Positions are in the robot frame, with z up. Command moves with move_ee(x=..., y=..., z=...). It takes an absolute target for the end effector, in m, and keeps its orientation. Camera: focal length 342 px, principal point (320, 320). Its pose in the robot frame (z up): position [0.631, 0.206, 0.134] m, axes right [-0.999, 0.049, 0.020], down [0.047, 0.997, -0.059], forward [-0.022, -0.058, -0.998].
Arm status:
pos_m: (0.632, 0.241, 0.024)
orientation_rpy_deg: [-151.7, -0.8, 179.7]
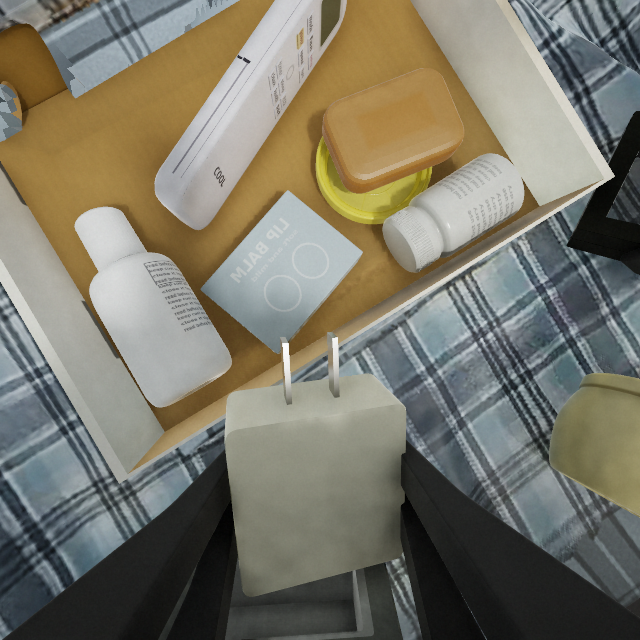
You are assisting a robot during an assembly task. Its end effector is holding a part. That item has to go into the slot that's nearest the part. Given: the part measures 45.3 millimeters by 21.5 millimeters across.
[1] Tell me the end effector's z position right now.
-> 0.024
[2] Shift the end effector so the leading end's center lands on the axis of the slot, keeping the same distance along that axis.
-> move_ee(x=0.645, y=0.242, z=0.027)
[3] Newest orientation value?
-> [-151.7, -0.8, 179.7]
